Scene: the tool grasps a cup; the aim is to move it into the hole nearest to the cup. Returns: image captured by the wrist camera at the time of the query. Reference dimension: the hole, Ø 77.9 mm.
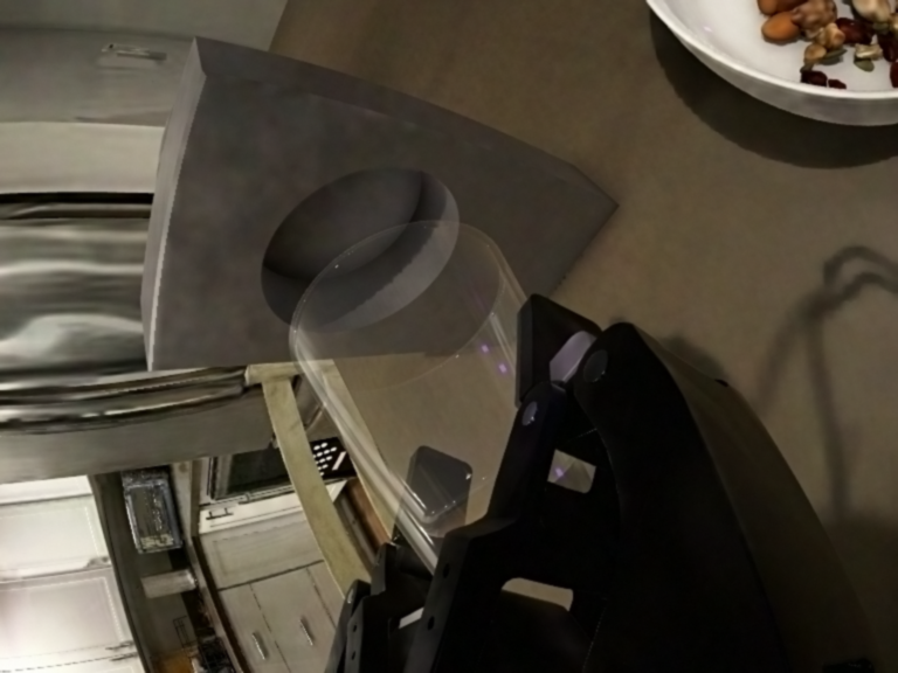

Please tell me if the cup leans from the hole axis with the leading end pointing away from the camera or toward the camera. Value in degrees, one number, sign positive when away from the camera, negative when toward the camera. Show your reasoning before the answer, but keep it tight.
If it were straight, the cup would be seen about 57° from end-on
It's seen about 52° from end-on
Its back end leans 57 - 52 = 5° toward the camera, so its leading end points away from the camera
Final answer: 5
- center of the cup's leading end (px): [403, 318]
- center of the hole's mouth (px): [365, 259]
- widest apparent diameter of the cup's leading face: 234 px
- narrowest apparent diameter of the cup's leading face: 150 px
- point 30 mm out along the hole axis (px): [401, 318]
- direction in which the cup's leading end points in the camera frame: [-0.45, -0.70, 0.55]
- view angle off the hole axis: 48°
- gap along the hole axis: 30.9 mm
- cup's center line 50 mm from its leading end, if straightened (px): [483, 448]
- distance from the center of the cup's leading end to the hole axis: 0.8 mm
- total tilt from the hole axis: 5°
